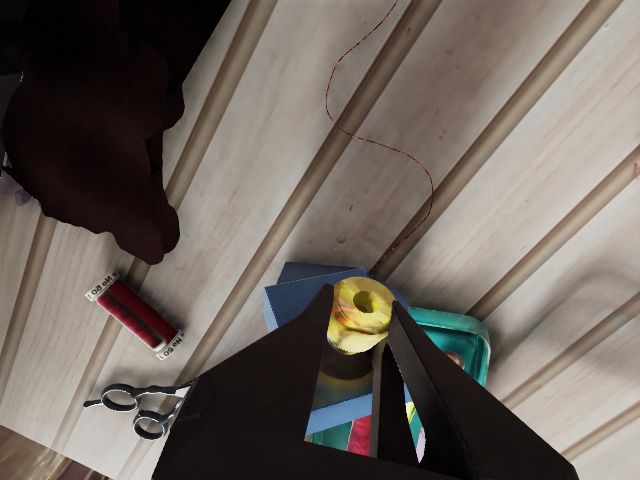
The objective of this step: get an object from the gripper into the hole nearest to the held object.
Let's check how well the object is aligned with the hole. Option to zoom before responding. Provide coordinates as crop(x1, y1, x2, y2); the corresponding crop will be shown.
crop(240, 270, 410, 440)
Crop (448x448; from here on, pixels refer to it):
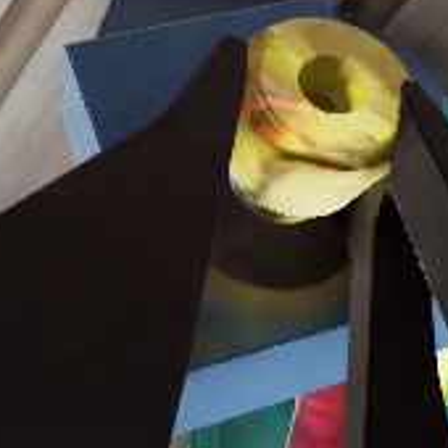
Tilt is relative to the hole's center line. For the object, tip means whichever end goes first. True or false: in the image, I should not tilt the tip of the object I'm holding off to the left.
True
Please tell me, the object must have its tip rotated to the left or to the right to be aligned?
To the right.
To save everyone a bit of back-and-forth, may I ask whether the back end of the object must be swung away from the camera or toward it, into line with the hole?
Away
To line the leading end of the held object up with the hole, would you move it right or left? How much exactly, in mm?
0 mm
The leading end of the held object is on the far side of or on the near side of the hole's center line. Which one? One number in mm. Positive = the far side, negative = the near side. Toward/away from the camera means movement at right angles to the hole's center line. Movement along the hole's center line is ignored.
-2
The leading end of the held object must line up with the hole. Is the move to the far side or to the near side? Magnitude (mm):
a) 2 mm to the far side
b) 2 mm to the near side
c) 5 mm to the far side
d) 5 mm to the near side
a
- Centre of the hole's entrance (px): (273, 203)
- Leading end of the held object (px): (277, 179)
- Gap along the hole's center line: 8 mm
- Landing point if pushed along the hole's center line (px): (268, 215)
